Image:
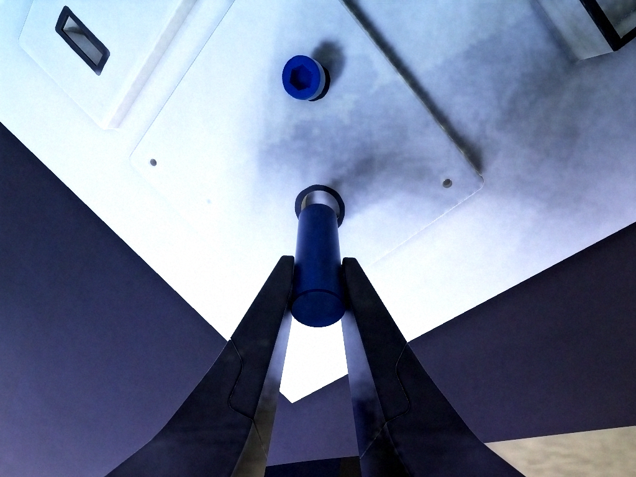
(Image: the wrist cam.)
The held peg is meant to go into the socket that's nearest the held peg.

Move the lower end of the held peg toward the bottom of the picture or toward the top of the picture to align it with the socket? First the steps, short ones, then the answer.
Leading end at [317, 219], socket at [319, 210]
Gap along the axis ≈ 5.2 mm
Pushed straight in, it lands at [320, 215]
Its miss has a component of 5.8 px toward the bottom of the picture
Scale that way ≈ 2.22 px/mm
Offset = 5.8 / 2.22 = 2.6 mm
Final answer: Up
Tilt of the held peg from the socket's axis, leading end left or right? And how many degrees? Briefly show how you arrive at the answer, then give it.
Leading end at [317, 219]
30 mm back along its center line: [317, 266]
If it were straight, that would be at [297, 248]
The difference has a component of 18.6 px right
At about 2.91 px/mm, that's 18.6 / 2.91 = 6.4 mm
Its tail end leans asin(6.4 / 30) = 12° that way, so its leading end points left
Final answer: 12 deg left
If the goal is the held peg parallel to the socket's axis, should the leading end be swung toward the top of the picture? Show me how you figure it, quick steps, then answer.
Leading end at [317, 219]
30 mm back along its center line: [317, 266]
If it were straight, that would be at [297, 248]
The difference has a component of 17.3 px toward the bottom of the picture
At about 2.7 px/mm, that's 17.3 / 2.7 = 6.4 mm
Its tail end leans asin(6.4 / 30) = 12° that way, so its leading end points toward the top of the picture
Final answer: No
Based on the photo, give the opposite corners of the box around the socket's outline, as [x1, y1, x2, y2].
[300, 190, 339, 228]
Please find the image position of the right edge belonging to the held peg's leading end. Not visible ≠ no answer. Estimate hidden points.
[337, 219]
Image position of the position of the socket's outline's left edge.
[300, 208]
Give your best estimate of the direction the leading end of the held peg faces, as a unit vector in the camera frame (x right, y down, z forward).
[0.01, -0.57, 0.82]
